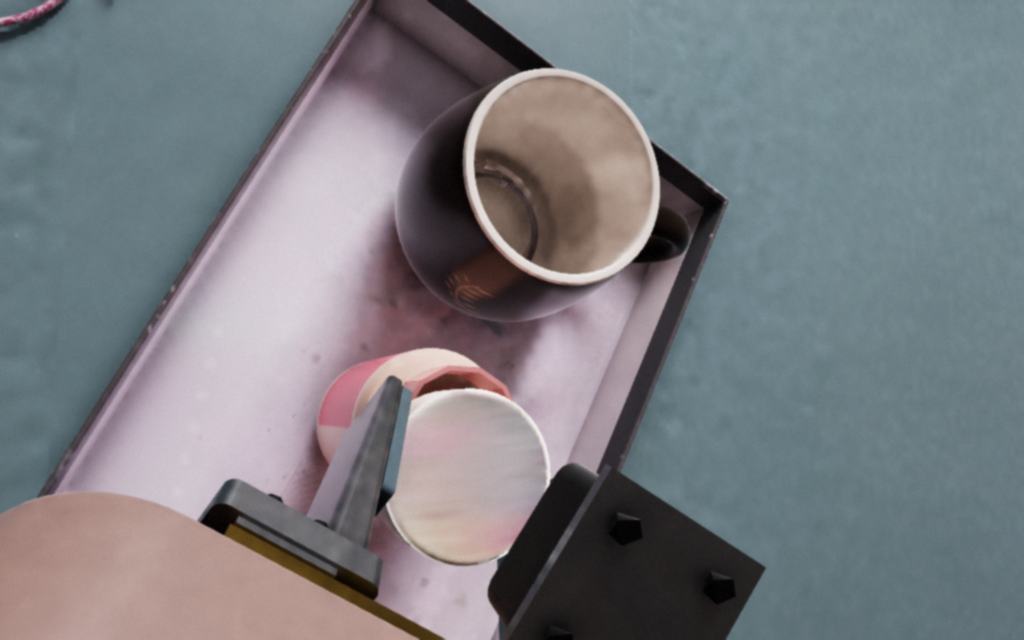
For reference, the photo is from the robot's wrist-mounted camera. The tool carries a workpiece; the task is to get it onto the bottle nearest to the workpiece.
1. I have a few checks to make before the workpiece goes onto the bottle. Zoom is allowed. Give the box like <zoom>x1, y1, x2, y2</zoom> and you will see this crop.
<zoom>260, 320, 580, 640</zoom>
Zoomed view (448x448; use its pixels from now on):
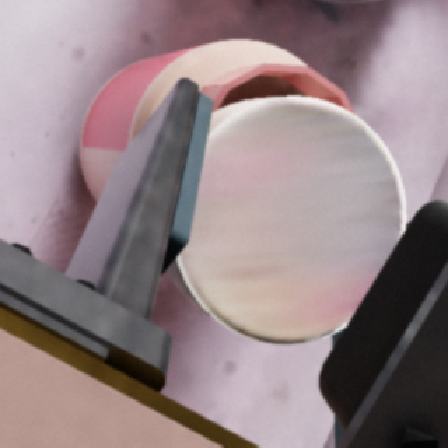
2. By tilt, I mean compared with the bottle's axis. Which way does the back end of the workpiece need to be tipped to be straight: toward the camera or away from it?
The back end needs to be tipped away from the camera.
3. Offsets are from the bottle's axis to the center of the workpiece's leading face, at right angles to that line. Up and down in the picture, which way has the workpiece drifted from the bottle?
Down
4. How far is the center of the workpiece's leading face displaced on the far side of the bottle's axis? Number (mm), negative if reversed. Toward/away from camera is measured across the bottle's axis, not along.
-5.7
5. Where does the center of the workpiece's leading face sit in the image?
(263, 210)
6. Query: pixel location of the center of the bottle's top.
(283, 153)
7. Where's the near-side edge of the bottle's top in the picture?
(196, 139)
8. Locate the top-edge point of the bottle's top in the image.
(296, 64)
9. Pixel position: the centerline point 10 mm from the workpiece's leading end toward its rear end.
(280, 215)
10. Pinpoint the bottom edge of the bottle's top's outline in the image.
(269, 244)
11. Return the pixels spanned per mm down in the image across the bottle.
5.2
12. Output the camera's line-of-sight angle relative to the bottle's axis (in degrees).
20
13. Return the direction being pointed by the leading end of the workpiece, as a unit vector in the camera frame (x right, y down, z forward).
[-0.37, 0.11, 0.92]
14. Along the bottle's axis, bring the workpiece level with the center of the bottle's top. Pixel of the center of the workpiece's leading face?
(246, 207)
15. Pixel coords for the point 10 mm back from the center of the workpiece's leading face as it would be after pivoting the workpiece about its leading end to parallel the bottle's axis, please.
(282, 215)
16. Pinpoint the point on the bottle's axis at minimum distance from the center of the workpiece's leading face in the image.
(301, 154)
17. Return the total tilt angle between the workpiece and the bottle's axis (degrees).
2
